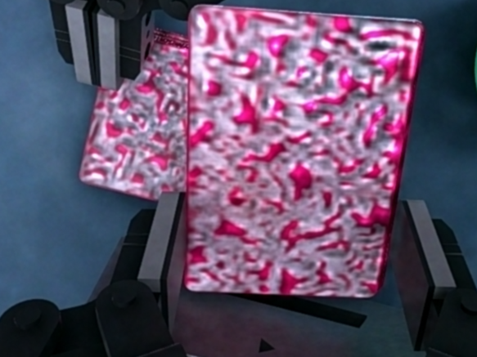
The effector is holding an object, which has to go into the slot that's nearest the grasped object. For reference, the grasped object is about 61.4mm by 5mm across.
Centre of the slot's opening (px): [272, 298]
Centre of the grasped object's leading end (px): [285, 293]
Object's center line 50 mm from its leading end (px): [298, 149]
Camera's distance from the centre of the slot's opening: 20.0 cm
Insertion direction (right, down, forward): [-0.26, 0.84, 0.47]
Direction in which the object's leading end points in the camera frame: [-0.08, 0.91, 0.40]
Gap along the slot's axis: 5.6 mm
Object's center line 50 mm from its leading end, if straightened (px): [331, 163]
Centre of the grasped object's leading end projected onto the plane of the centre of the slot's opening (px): [281, 305]

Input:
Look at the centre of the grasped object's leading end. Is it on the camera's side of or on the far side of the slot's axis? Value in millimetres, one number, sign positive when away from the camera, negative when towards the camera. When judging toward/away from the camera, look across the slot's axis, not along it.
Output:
-1.7

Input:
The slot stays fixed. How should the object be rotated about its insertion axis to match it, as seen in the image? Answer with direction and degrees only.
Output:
clockwise 6 degrees

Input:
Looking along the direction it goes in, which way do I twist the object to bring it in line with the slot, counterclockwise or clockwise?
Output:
Twist it 6° clockwise.

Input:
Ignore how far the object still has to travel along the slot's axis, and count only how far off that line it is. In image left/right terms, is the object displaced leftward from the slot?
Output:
No

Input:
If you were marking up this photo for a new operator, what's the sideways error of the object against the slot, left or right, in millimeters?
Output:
Right, 3.3 mm

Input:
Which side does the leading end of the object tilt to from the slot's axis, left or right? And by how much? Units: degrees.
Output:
Right, 11°

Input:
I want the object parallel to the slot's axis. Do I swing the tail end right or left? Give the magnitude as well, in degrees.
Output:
Right, 11°

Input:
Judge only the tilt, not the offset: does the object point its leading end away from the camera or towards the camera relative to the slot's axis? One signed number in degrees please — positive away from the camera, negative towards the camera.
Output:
-3
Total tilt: 12°
